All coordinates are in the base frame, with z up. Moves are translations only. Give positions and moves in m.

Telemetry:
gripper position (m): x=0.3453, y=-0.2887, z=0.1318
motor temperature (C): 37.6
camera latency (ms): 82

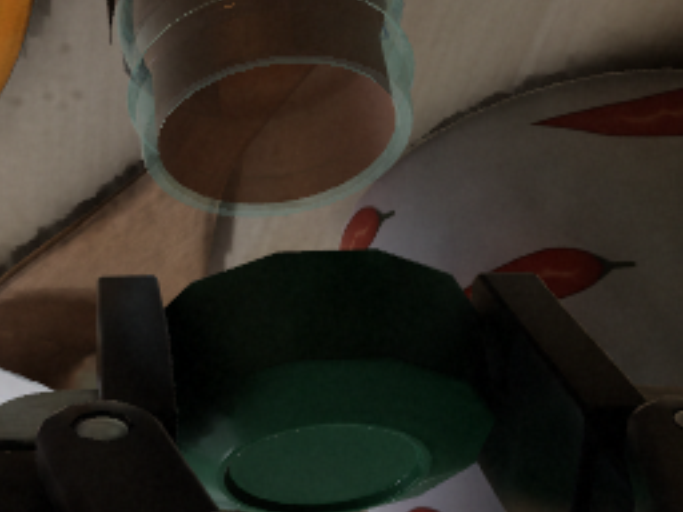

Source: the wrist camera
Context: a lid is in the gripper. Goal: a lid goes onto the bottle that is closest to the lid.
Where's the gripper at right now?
x=0.3453, y=-0.2887, z=0.1318
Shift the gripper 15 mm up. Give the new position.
x=0.3453, y=-0.2887, z=0.1468
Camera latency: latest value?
82 ms
